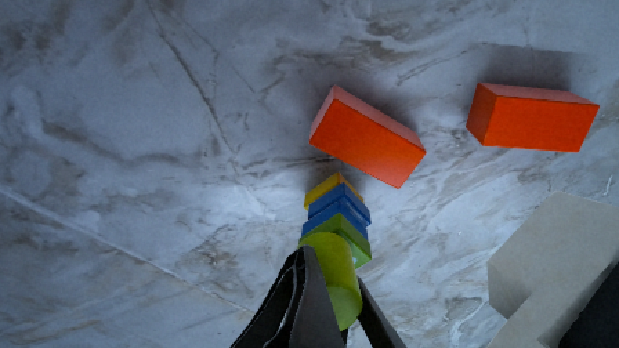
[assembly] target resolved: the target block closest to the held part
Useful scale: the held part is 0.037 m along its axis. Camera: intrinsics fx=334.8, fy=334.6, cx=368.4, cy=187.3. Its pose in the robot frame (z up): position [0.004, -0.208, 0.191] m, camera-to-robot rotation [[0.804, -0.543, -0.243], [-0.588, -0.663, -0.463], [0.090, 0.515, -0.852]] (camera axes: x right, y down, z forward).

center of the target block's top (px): [335, 257]
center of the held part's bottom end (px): [323, 254]
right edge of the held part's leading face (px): [350, 253]
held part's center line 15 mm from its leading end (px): [325, 274]
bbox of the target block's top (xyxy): [295, 227, 373, 285]
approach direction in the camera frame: [-0.09, -0.52, 0.85]
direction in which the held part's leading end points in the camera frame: [-0.18, -0.44, 0.88]
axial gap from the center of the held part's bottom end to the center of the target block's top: 3.0 mm
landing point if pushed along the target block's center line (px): [323, 250]
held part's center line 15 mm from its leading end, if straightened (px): [322, 276]

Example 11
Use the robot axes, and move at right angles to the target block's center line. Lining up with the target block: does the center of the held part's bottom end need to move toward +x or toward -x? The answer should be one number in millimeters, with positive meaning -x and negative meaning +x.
-1.5

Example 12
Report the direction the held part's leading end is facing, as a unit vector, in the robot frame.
[-0.12, -0.01, -0.99]

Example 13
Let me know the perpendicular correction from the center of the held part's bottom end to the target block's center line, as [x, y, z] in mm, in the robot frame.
[1.5, -7.8, 0.0]

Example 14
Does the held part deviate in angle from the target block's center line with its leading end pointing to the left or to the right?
left

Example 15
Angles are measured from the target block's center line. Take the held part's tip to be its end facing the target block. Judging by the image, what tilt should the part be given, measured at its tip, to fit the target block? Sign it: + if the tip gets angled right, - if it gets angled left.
5°

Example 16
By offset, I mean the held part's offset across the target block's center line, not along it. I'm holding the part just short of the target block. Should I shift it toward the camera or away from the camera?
I should shift it away from the camera.

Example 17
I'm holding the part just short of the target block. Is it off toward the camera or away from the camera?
It's off toward the camera.

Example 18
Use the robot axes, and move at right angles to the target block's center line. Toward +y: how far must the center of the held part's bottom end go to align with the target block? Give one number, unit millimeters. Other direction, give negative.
-7.8

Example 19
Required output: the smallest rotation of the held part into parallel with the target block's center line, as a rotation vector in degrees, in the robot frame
[1, -7, 0]

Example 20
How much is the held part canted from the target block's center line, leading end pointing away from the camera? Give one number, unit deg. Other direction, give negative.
5

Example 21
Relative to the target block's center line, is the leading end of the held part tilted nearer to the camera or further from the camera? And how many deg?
5° further
